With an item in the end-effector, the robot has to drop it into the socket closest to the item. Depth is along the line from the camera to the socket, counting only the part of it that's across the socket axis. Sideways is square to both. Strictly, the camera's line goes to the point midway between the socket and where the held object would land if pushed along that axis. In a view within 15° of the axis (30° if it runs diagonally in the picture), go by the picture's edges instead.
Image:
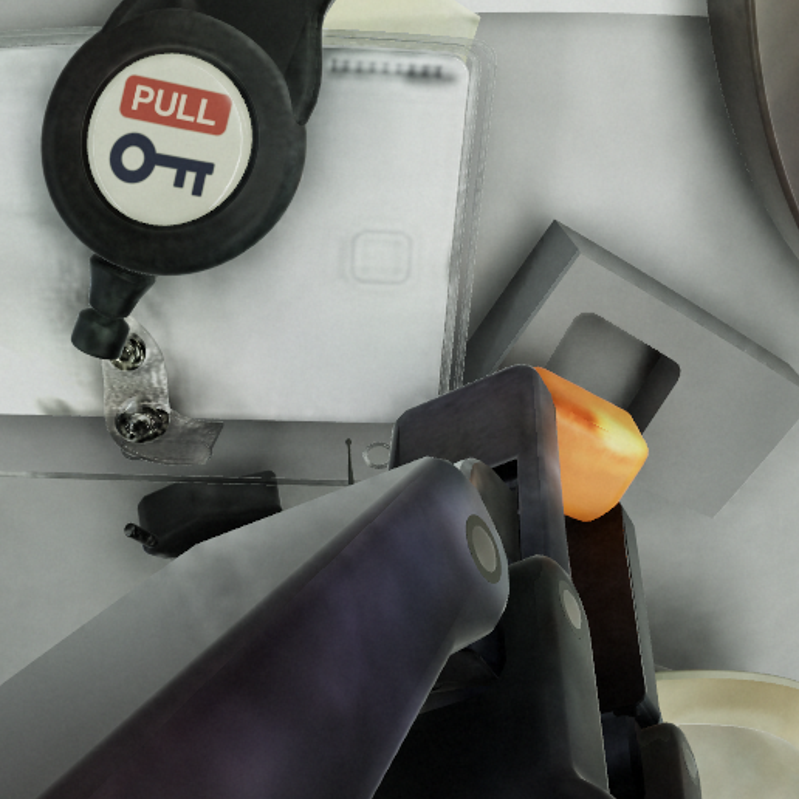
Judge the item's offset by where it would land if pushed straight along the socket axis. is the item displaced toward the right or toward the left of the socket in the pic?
toward the left
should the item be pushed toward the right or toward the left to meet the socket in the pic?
toward the right
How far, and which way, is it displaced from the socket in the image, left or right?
10 mm left
